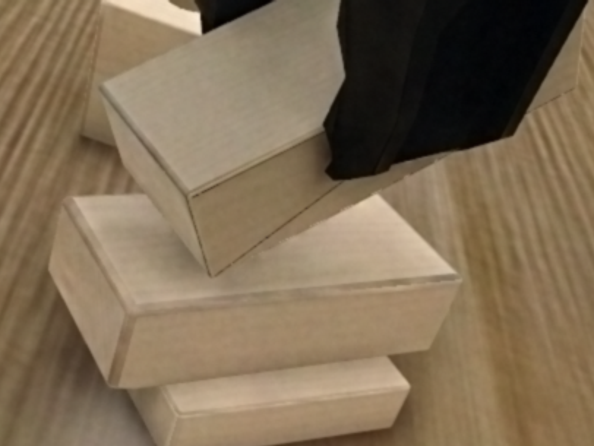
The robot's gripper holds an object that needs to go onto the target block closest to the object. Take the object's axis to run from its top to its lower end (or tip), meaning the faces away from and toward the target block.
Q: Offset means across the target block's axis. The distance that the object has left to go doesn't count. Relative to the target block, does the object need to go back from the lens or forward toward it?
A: Forward toward the lens, 1.8 mm.

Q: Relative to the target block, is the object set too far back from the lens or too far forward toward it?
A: Too far back from the lens, 1.8 mm.

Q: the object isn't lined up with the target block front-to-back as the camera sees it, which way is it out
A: back, away from the camera

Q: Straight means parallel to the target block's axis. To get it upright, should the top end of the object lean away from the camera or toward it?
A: away

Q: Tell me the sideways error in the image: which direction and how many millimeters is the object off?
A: Right, 5.6 mm

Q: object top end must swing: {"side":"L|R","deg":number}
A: {"side":"R","deg":20.2}

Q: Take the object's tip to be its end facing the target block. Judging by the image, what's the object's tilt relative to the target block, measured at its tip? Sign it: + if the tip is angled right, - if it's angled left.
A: 20.2°
